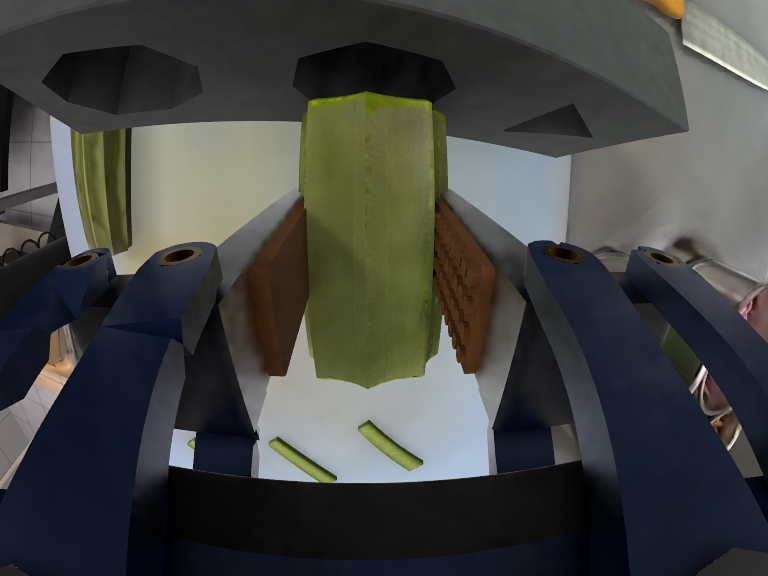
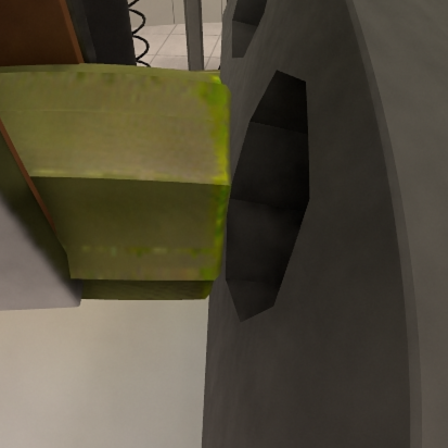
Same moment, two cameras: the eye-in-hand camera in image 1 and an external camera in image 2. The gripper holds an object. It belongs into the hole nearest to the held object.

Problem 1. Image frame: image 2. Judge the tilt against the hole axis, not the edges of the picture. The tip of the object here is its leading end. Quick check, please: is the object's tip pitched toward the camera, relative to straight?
Yes
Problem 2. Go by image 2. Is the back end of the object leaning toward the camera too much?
No
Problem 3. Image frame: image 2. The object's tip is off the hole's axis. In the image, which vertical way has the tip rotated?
Up
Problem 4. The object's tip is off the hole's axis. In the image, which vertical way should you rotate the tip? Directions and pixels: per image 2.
Down
